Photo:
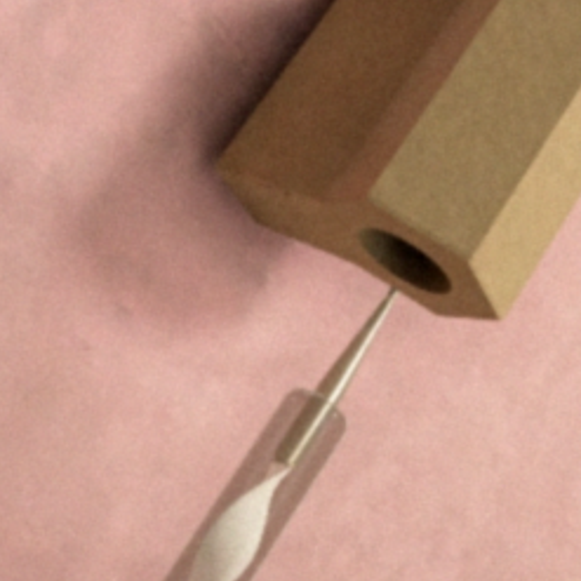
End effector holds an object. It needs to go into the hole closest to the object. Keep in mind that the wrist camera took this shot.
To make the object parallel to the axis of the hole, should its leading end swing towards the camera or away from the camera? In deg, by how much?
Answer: towards, 4.2°
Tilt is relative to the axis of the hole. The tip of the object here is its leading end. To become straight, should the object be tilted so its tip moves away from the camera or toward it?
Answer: It should be tilted so its tip moves toward the camera.
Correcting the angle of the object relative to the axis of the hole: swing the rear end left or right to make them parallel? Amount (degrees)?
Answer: left, 0.2°
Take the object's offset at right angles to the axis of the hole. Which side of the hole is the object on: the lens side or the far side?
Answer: the lens side
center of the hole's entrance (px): (403, 261)
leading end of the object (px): (396, 288)
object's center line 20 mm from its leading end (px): (305, 429)
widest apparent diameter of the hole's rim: 109 px
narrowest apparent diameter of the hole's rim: 35 px
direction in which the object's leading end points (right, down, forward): [0.57, -0.74, 0.36]
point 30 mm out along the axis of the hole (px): (267, 468)
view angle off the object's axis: 68.2°
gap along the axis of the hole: 0.0049 m
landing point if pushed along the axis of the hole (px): (418, 254)
